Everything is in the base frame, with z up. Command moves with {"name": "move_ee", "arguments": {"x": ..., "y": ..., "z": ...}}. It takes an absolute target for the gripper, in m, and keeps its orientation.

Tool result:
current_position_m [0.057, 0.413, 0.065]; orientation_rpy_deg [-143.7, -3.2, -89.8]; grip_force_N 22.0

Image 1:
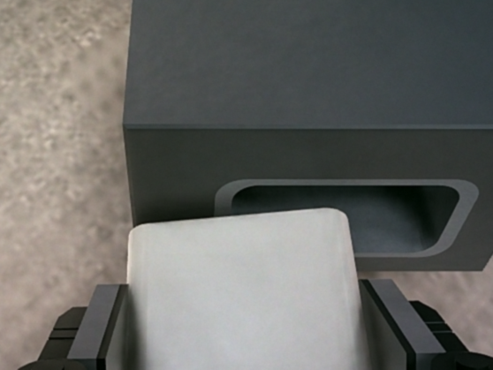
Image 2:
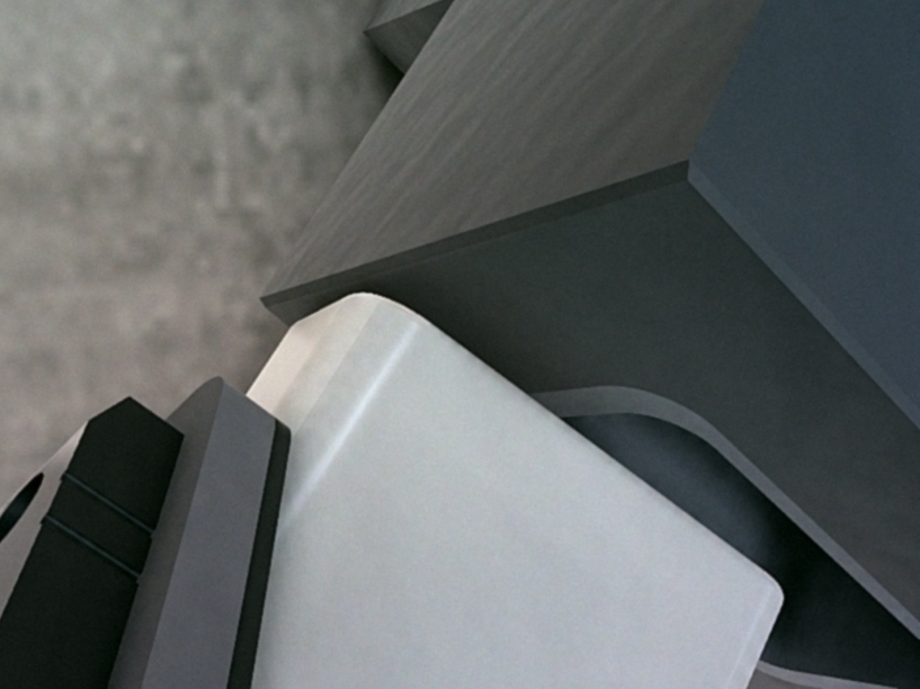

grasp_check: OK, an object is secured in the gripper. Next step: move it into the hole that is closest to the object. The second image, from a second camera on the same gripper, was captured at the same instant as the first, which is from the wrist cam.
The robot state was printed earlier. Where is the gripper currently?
[0.057, 0.413, 0.065]
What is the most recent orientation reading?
[-143.7, -3.2, -89.8]
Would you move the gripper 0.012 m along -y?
{"name": "move_ee", "arguments": {"x": 0.057, "y": 0.401, "z": 0.065}}
